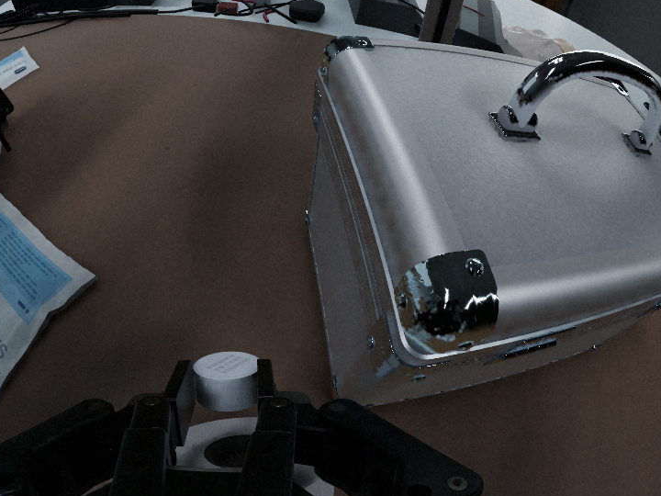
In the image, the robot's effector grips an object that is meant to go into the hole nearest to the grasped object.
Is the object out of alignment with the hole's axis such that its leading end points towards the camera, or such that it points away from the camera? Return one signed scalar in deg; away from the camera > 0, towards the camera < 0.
9
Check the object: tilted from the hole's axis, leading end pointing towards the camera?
no
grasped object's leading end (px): [229, 394]
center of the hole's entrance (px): [242, 450]
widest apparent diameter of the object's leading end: 66 px
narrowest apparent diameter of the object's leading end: 31 px
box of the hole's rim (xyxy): [208, 436, 277, 467]
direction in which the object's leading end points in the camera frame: [0.05, 0.99, 0.13]
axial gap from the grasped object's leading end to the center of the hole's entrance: 29.5 mm
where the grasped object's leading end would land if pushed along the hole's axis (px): [233, 451]
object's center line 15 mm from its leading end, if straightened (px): [227, 363]
